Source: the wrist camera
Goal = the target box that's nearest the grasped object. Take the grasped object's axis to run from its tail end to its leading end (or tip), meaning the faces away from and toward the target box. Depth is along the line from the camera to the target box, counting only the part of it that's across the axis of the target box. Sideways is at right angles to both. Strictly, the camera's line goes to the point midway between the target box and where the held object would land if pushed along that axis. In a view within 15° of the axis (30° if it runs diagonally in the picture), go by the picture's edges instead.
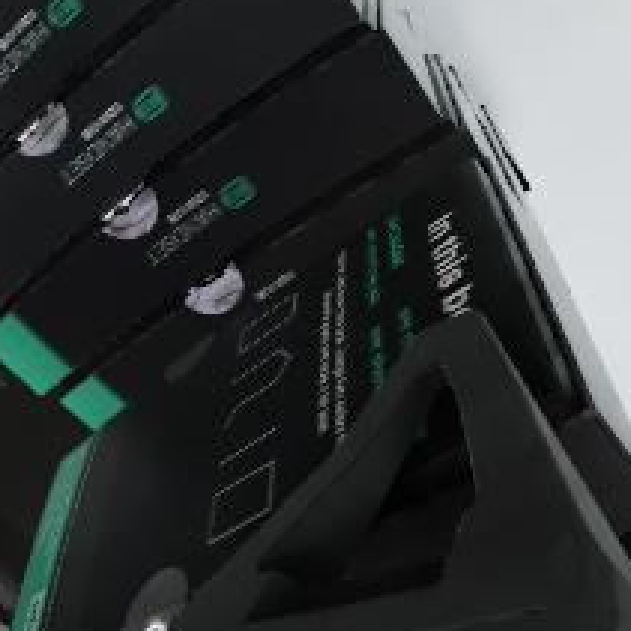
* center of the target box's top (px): [251, 310]
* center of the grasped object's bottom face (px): [262, 361]
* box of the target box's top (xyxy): [66, 139, 510, 443]
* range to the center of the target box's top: 25.3 cm
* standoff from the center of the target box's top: 26 mm
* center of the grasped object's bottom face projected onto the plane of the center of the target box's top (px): [270, 317]
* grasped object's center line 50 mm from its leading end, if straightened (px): [247, 472]

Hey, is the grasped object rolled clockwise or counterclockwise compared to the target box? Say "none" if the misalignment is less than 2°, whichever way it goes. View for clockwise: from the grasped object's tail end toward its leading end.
counterclockwise

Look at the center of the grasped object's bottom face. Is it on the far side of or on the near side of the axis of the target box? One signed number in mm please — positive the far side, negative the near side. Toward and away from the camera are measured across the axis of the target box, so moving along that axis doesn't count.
+2

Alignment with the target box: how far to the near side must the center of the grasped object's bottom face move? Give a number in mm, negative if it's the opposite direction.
+2
